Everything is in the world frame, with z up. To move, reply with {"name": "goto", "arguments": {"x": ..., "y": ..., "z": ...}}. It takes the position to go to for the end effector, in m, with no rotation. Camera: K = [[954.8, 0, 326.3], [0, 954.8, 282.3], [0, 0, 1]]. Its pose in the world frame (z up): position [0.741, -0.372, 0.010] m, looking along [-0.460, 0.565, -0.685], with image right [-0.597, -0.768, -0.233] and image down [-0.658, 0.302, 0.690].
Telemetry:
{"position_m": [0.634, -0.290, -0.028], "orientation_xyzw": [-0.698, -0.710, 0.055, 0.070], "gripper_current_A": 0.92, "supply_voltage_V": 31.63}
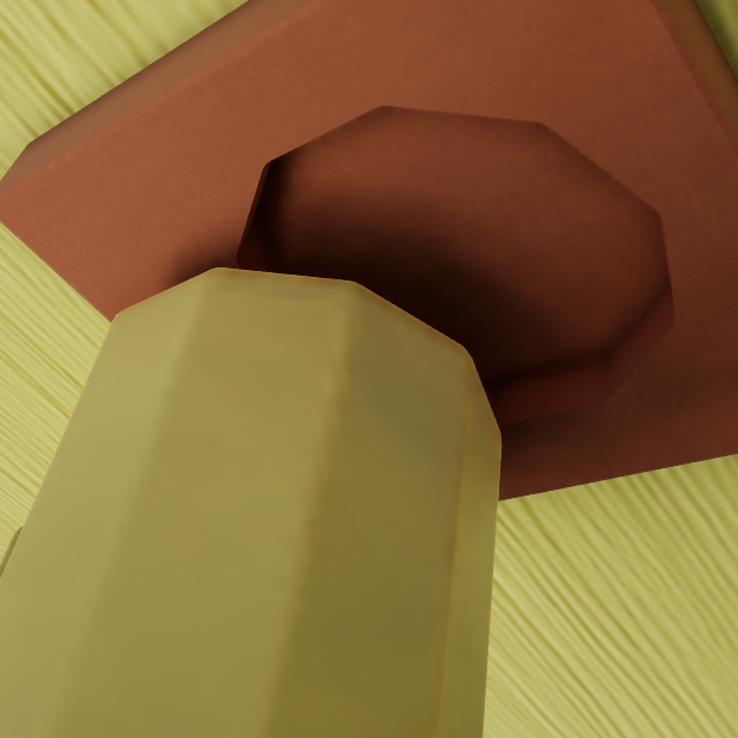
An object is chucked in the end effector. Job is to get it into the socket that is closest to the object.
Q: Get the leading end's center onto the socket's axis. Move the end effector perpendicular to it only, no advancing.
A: {"name": "goto", "arguments": {"x": 0.638, "y": -0.326, "z": -0.028}}
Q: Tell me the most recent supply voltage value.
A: 31.63 V
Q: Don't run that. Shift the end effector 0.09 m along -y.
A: {"name": "goto", "arguments": {"x": 0.634, "y": -0.380, "z": -0.028}}
